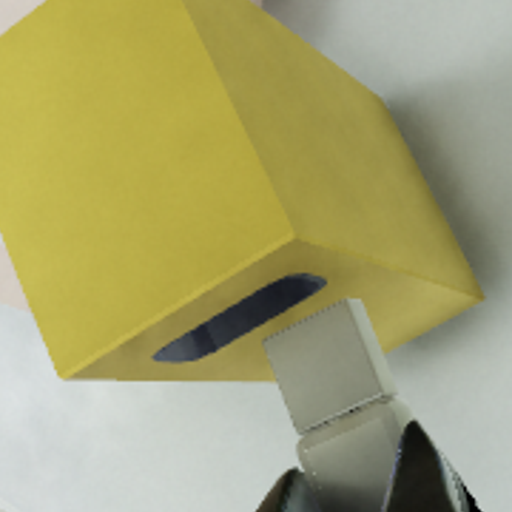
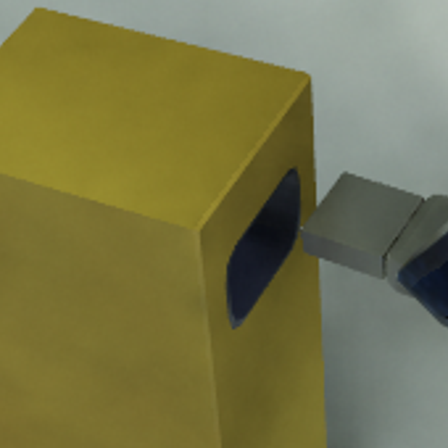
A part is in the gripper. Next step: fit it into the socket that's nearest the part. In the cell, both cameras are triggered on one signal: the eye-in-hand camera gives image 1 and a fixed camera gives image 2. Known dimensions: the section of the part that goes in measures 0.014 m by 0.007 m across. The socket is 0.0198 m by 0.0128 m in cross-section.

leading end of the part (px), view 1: [310, 319]
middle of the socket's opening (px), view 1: [240, 320]
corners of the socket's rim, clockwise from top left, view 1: [149, 357], [287, 274], [328, 284], [199, 359]
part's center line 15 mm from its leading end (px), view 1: [357, 439]
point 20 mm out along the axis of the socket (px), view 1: [310, 471]
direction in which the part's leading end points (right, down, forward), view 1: [-0.36, -0.92, 0.11]
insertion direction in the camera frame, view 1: [-0.43, -0.89, 0.13]
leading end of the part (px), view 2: [322, 211]
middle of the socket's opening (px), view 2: [264, 247]
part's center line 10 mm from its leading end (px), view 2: [391, 234]
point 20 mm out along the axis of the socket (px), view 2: [408, 289]
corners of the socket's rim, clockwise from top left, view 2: [295, 164], [299, 235], [233, 332], [227, 260]
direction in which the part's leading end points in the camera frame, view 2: [-0.83, -0.32, 0.46]
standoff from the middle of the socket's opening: 4.4 mm
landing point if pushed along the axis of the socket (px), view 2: [291, 202]
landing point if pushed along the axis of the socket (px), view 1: [294, 285]

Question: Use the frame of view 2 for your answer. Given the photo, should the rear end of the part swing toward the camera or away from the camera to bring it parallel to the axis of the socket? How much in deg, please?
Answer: 3° away

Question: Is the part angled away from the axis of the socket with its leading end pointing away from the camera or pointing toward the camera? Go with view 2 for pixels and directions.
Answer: away

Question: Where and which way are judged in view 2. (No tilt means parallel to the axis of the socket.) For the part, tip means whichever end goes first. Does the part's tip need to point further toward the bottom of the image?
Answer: Yes

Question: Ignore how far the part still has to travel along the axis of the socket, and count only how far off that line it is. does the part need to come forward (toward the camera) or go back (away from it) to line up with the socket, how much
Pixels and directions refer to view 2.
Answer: forward, 5.1 mm

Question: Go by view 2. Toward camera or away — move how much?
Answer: 5.1 mm toward the camera.

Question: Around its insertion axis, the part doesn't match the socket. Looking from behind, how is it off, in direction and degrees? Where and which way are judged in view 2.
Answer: Counter-clockwise by 4°

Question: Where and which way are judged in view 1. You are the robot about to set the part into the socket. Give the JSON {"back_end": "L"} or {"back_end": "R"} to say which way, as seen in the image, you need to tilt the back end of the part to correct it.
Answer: {"back_end": "R"}

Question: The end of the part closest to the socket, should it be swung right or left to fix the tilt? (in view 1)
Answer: It should be swung left.
